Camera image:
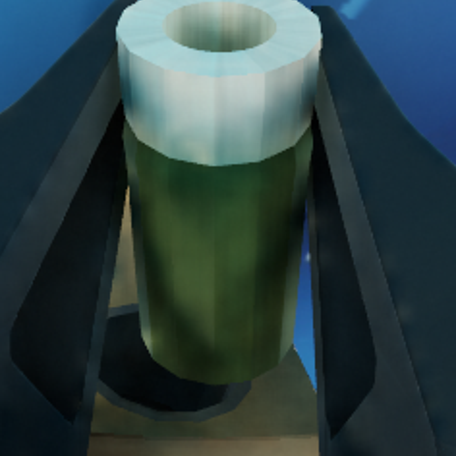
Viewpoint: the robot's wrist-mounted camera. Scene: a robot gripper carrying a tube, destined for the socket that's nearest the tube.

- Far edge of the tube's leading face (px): [230, 280]
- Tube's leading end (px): [217, 329]
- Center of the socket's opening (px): [163, 359]
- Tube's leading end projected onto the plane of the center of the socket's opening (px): [203, 366]
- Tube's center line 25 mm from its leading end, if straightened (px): [255, 224]
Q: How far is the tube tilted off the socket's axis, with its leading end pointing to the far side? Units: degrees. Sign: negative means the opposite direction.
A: 12
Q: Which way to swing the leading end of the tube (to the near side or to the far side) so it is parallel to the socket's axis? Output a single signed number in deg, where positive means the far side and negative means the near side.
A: -12
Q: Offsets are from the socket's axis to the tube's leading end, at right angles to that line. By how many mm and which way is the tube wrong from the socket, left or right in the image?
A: 7.2 mm right
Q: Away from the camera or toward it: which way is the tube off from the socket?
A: away
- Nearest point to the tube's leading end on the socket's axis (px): [175, 322]
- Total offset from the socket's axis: 7.3 mm
